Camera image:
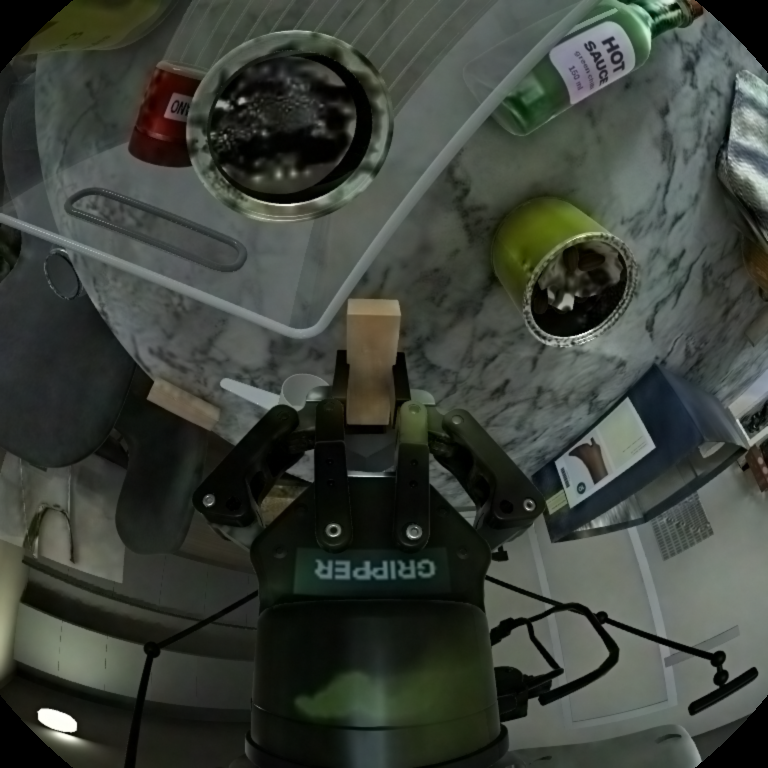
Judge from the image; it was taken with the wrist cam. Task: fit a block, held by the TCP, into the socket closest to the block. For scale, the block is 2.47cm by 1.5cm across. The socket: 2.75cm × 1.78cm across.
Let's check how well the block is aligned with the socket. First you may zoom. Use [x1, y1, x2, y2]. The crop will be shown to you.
[270, 300, 450, 480]
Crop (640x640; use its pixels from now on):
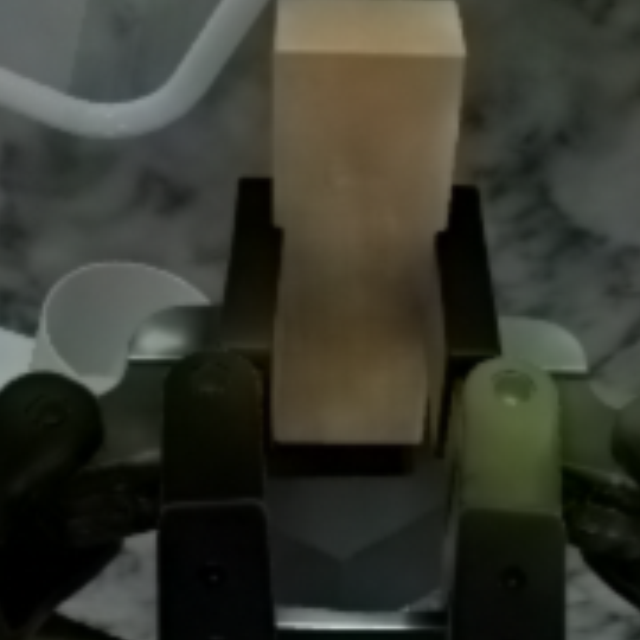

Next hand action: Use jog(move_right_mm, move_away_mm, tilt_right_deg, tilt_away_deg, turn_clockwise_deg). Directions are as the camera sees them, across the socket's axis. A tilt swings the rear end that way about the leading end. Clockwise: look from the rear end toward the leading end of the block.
jog(-2.1, 2.9, -1, -5, -1)

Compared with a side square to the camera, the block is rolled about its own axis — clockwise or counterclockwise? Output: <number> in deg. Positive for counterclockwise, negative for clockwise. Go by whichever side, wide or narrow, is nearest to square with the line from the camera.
3
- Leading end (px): (347, 412)
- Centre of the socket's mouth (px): (335, 436)
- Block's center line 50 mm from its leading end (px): (360, 178)
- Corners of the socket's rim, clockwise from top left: (259, 398), (407, 395), (415, 475), (258, 478)
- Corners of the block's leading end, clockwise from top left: (276, 379), (416, 380), (422, 445), (274, 444)
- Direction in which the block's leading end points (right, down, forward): [-0.07, 0.73, 0.68]
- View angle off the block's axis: 42°
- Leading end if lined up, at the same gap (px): (336, 398)
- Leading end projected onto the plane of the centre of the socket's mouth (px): (346, 449)
